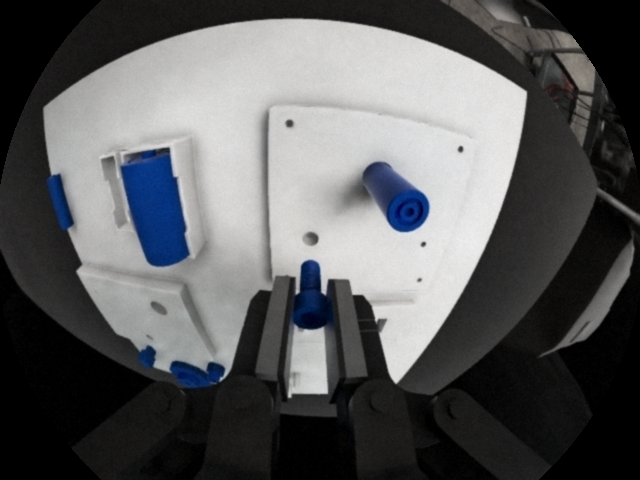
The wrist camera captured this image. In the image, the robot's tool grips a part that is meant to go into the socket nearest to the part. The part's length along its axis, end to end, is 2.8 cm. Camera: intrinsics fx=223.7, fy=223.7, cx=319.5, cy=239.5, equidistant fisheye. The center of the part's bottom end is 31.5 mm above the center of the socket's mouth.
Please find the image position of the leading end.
(310, 267)

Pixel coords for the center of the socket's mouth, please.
(310, 239)

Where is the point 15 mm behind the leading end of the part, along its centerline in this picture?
(310, 292)

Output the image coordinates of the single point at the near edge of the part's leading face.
(310, 259)

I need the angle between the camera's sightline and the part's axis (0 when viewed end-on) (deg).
38

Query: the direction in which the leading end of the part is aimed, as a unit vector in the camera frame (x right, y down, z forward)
[-0.03, -0.52, 0.85]

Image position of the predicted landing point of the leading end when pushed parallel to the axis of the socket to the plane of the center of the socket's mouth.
(311, 231)

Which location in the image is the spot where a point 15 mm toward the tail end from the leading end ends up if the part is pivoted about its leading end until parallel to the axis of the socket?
(310, 292)

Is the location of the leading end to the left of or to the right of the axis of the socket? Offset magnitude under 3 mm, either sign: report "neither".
neither

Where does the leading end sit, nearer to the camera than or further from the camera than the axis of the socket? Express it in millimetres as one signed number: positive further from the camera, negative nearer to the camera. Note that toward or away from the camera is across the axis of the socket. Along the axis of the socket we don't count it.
-5

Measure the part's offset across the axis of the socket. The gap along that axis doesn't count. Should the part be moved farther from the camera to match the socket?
Yes

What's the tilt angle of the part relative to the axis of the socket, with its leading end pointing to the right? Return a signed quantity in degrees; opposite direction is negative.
0

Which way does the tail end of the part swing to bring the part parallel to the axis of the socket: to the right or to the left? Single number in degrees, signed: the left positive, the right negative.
0

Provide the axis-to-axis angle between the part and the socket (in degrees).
0
